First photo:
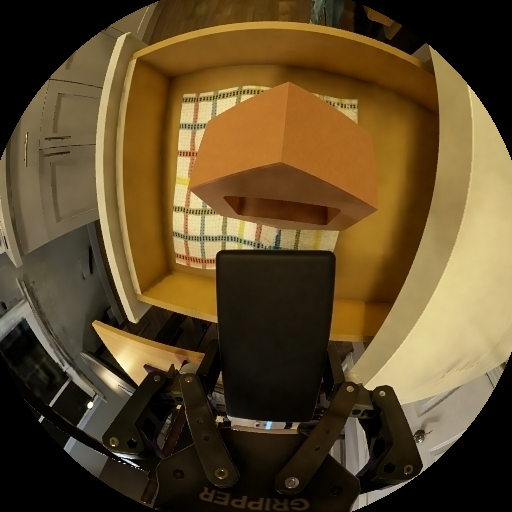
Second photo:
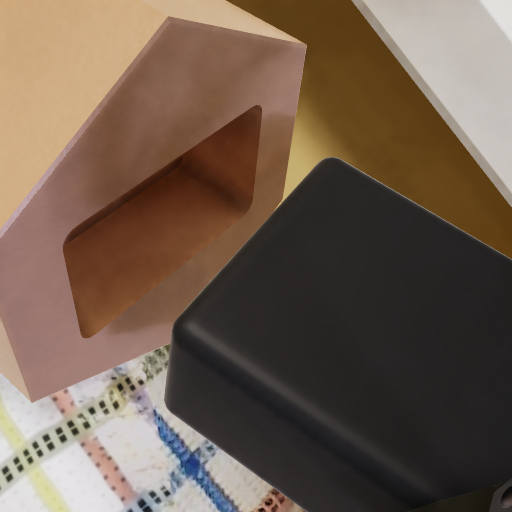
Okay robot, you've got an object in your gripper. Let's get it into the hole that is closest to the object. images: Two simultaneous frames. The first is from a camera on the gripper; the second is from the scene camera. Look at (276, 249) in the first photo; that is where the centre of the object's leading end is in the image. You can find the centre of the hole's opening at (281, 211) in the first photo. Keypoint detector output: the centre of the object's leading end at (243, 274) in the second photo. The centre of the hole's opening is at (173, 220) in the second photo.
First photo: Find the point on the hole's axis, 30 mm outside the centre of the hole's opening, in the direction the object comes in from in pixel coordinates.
(276, 253)
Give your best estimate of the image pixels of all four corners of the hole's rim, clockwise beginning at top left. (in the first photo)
(221, 195), (343, 209), (325, 225), (238, 215)
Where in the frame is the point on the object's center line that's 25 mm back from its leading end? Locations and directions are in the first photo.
(275, 284)
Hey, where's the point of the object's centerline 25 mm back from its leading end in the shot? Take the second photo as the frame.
(318, 323)
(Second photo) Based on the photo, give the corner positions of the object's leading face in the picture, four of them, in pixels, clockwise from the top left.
(325, 150), (294, 242), (159, 402), (167, 322)
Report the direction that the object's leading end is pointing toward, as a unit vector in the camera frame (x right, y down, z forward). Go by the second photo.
[-0.82, -0.53, 0.22]
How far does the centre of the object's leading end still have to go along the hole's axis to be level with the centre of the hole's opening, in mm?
27.5 mm
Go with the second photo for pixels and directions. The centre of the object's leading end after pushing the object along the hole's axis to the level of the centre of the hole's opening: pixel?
(173, 223)
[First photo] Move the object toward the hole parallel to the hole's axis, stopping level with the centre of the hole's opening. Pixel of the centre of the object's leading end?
(281, 211)
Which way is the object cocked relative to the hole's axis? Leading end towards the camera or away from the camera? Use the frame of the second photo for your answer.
Towards
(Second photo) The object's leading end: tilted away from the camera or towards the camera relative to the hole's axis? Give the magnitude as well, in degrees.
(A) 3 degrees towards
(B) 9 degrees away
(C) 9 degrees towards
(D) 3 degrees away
C
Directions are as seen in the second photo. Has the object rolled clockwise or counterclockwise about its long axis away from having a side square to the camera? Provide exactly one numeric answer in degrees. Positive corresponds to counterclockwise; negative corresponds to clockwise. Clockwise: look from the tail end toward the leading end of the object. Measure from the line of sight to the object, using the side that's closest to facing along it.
-33
